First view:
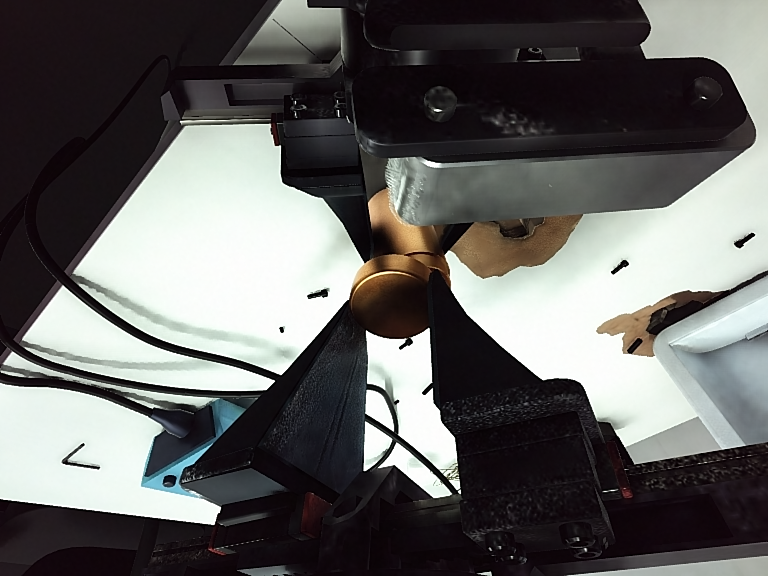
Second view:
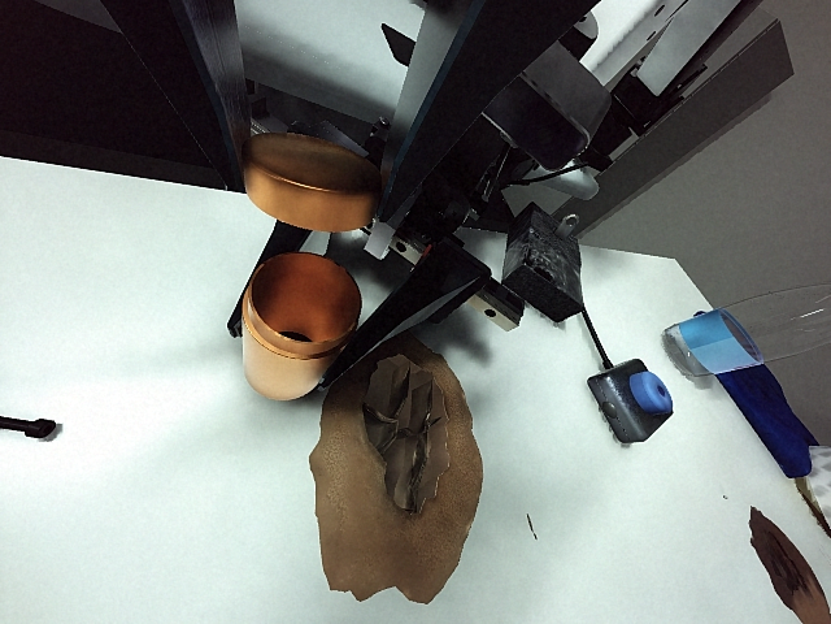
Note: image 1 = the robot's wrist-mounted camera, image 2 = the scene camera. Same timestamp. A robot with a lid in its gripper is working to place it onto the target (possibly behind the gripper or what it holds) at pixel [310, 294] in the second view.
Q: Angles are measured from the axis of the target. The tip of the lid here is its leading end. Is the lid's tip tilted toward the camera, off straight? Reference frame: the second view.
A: Yes.
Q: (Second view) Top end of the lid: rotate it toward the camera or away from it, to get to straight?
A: Toward
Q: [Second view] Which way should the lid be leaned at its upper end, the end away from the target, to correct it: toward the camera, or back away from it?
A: Toward the camera
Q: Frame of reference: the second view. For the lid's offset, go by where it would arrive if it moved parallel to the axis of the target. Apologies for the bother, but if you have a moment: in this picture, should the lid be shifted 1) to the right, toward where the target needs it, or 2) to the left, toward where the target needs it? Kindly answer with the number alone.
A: 1
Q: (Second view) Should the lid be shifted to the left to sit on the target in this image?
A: No
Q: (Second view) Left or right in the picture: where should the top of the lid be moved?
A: Right
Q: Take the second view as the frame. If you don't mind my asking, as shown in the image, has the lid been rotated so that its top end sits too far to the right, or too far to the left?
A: Its top end sits 9° too far to the left.
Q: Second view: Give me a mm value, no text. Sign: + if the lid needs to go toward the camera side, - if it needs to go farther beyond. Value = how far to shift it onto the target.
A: 21.4
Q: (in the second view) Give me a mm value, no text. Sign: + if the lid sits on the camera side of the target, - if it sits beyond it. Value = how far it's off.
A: -21.4
